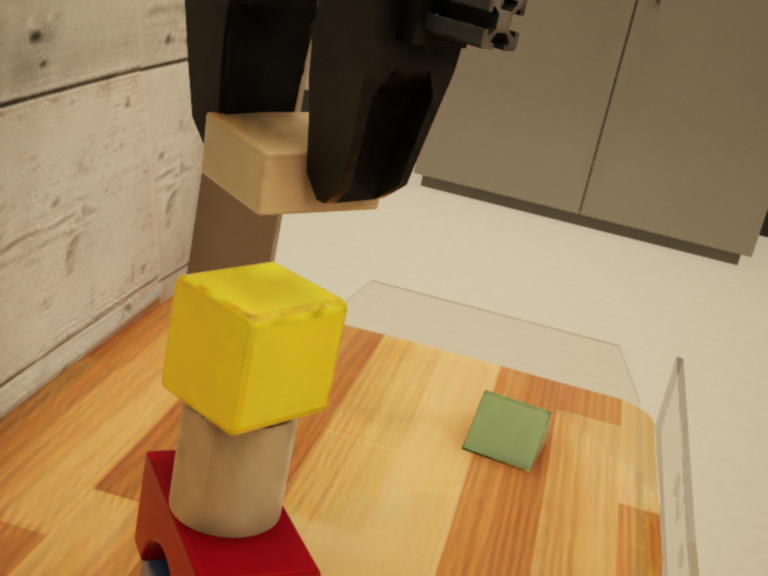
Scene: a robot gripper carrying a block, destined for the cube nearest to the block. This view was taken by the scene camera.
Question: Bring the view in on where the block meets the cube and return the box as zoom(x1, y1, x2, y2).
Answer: zoom(140, 90, 440, 390)
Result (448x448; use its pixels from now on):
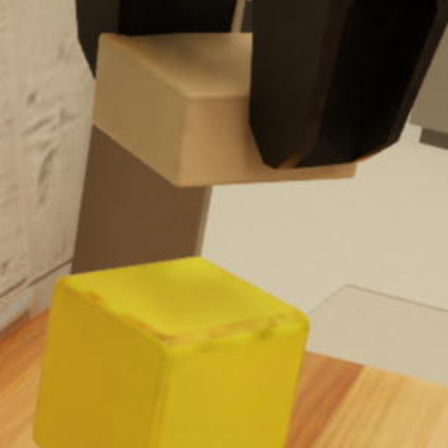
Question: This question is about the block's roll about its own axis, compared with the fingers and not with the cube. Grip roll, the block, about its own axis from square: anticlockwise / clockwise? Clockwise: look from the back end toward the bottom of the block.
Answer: clockwise
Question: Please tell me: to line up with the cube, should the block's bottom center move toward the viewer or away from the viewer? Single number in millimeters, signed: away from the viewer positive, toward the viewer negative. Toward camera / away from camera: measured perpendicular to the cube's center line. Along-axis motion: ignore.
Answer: 2
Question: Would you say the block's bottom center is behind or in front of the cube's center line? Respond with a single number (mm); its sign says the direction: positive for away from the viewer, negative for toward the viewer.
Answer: -2
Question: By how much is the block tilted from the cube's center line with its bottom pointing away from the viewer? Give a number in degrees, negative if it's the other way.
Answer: 1
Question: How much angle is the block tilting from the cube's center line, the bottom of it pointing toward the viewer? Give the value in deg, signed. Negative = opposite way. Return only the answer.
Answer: -1
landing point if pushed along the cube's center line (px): x=195, y=299
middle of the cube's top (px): x=186, y=292
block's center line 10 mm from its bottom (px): x=229, y=86
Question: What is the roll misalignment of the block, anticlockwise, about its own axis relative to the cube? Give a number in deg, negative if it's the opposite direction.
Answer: -13
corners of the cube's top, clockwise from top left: x=55, y=269, x=201, y=251, x=314, y=315, x=168, y=341
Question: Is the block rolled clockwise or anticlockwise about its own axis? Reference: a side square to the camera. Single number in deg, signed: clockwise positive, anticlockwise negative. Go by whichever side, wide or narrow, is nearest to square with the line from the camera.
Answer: -30
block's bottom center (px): x=221, y=151
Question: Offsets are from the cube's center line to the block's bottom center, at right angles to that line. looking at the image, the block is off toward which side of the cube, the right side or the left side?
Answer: the right side
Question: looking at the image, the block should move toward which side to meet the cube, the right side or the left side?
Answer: the left side
